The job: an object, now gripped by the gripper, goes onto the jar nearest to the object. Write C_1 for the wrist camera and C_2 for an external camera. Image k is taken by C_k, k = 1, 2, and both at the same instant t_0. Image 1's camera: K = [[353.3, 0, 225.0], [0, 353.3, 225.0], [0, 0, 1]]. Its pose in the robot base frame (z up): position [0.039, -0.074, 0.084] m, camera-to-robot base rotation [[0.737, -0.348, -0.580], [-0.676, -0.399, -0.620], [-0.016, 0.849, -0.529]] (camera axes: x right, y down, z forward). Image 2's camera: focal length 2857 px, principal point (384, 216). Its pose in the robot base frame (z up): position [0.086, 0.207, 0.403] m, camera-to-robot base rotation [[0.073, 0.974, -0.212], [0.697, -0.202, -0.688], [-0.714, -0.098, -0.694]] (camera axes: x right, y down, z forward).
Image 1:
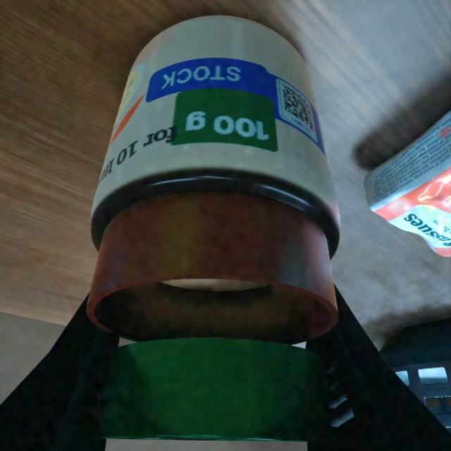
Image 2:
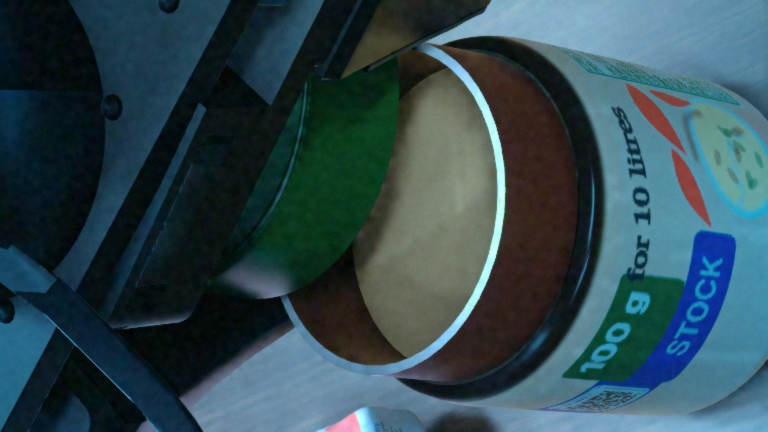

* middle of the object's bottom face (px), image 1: (214, 364)
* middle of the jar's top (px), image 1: (213, 324)
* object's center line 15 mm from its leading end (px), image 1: (213, 418)
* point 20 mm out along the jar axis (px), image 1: (209, 417)
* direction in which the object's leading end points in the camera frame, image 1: [0.01, -0.85, 0.52]
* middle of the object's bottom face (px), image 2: (270, 113)
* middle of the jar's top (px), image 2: (381, 206)
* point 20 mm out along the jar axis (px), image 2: (297, 194)
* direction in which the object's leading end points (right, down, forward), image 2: [0.72, 0.10, 0.69]
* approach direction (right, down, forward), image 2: [0.71, 0.10, 0.69]
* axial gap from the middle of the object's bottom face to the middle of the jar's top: 3 mm
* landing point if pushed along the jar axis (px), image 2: (283, 115)
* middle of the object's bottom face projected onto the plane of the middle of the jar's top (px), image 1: (215, 353)
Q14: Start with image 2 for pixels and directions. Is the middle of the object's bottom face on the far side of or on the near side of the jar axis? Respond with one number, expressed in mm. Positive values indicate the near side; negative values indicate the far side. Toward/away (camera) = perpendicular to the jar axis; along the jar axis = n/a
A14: -29
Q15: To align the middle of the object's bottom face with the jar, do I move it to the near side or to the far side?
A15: near side
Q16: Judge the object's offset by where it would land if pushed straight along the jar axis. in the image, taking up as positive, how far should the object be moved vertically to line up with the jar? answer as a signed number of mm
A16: -13 mm
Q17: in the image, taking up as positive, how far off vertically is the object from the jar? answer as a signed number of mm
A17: +13 mm
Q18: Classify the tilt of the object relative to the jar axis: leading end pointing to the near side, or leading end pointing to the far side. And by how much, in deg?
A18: 0 degrees
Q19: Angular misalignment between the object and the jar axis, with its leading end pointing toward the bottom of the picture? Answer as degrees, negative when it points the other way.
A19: 0
